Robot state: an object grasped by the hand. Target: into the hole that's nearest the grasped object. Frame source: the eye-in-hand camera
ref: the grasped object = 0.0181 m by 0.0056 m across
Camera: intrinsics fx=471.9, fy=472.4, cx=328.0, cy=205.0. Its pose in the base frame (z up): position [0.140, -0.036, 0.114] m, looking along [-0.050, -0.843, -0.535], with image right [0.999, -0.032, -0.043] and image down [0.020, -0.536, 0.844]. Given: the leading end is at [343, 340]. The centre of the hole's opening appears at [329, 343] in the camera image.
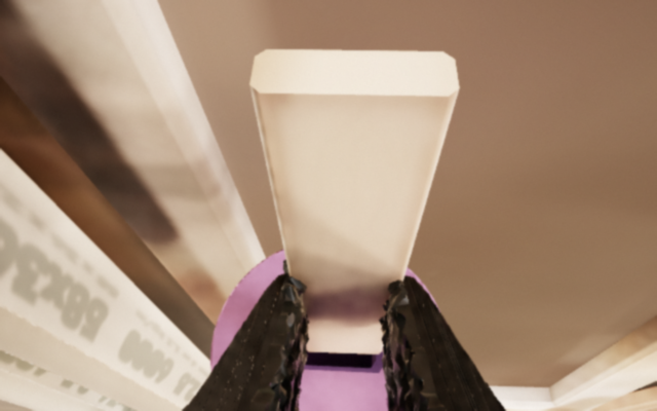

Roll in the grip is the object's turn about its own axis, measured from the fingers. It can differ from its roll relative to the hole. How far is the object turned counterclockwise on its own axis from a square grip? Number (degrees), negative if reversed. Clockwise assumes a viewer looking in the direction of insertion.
-0.6
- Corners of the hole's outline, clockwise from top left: [285, 319], [376, 323], [376, 368], [280, 363]
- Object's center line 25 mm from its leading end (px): [345, 301]
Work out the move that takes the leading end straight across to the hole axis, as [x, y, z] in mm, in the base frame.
[-3.8, 0.0, -2.6]
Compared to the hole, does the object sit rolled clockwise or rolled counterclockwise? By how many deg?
Counterclockwise, 0.8 degrees
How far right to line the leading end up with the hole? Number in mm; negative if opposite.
-3.6
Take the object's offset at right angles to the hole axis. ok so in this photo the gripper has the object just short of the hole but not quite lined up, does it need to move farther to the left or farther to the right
farther to the left
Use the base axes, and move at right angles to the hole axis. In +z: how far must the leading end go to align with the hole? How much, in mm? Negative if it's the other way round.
-2.6
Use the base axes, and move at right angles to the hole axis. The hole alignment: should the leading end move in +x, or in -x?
-x
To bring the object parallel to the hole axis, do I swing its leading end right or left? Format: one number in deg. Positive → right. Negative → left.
0.9
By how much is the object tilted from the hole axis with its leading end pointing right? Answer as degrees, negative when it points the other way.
-0.9
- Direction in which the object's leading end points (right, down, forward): [0.02, 0.54, 0.84]
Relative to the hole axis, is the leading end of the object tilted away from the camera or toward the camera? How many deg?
Away, 0.1 degrees
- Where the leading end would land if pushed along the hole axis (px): [343, 353]
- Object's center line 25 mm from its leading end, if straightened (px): [343, 301]
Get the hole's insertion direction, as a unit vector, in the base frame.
[0.00, -1.00, 0.00]
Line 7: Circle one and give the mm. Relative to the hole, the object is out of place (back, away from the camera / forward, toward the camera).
Forward, toward the camera, 3.0 mm
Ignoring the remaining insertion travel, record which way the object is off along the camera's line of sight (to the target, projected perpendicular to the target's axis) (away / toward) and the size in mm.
Toward, 3.0 mm
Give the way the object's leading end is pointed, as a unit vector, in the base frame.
[-0.02, -1.00, 0.00]
